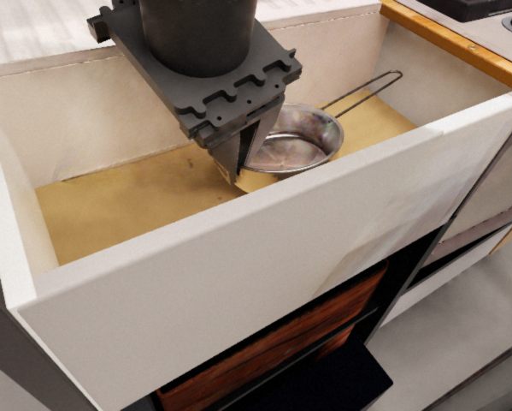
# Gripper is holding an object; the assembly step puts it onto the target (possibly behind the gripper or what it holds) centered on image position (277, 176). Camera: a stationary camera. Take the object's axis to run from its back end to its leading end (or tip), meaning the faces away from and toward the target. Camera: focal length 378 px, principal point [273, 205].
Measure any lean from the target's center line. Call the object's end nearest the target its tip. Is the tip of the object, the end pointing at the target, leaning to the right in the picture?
Yes
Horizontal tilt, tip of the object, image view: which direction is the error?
Right
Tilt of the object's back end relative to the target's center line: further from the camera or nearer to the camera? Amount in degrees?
Further, 4.1 degrees
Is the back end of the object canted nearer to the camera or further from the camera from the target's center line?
Further
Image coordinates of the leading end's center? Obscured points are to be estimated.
[281, 165]
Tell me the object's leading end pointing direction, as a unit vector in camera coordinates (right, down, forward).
[0.06, 0.73, 0.68]
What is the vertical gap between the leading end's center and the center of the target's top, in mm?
11.9 mm
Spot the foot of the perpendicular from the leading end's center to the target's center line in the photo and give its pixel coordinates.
[279, 166]
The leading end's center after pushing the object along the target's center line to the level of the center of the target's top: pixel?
[279, 175]
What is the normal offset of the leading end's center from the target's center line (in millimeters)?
2.4 mm
